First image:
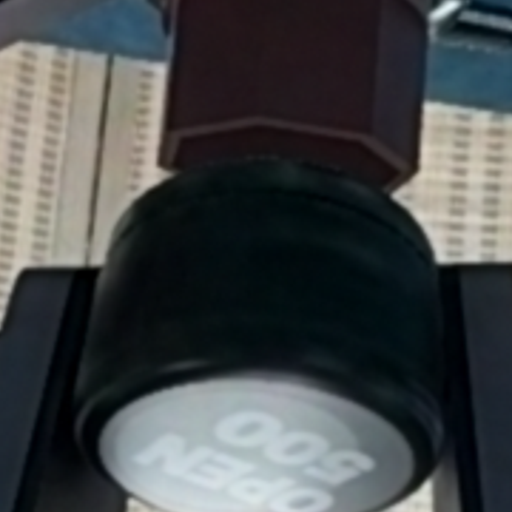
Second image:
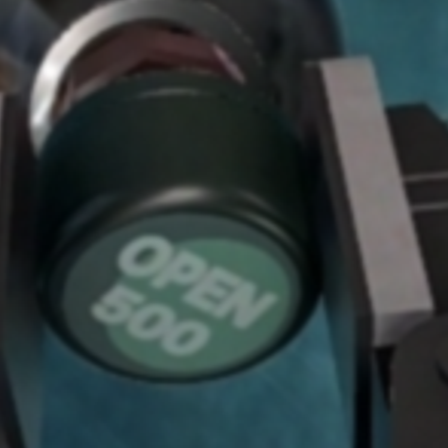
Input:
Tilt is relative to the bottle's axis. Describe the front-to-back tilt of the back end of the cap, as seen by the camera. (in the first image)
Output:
Leaning toward the camera
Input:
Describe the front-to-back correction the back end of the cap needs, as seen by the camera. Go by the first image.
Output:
Leaning away from the camera
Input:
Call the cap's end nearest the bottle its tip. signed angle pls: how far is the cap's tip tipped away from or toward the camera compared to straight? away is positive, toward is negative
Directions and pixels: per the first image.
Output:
+27°
